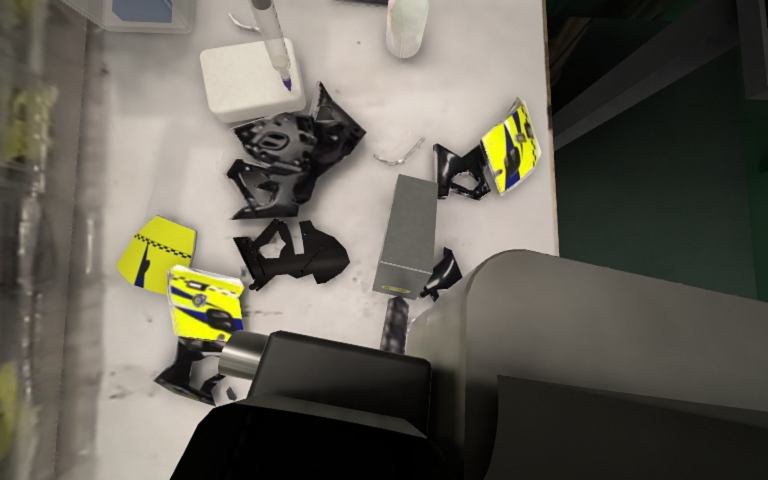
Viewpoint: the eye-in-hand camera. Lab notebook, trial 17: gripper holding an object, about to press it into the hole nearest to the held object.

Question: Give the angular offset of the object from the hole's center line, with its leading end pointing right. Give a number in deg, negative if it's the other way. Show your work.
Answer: Leading end at (398, 295)
20 mm back along its center line: (394, 333)
If it were straight, that would be at (393, 332)
The difference has a component of 0.6 px right
At about 2.01 px/mm, that's 0.6 / 2.01 = 0.3 mm
Its tail end leans asin(0.3 / 20) = 1° that way, so its leading end points left
=> -1

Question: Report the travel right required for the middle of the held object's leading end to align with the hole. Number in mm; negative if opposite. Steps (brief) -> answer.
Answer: Leading end at (398, 295), hole at (396, 289)
Gap along the axis ≈ 0.1 mm
Pushed straight in, it lands at (398, 295)
Its miss has a component of 3.4 px right
Scale that way ≈ 1.88 px/mm
Offset = 3.4 / 1.88 = 1.8 mm
=> -1.8

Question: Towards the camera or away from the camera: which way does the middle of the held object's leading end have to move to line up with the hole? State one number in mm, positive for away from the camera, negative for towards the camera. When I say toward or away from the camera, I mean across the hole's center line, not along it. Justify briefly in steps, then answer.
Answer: Leading end at (398, 295), hole at (396, 289)
Gap along the axis ≈ 0.1 mm
Pushed straight in, it lands at (398, 295)
Its miss has a component of 5.6 px away from the camera
Scale that way ≈ 0.85 px/mm
Offset = 5.6 / 0.85 = 6.6 mm
=> -6.6
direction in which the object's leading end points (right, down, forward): [0.15, -0.83, 0.54]
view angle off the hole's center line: 63 deg
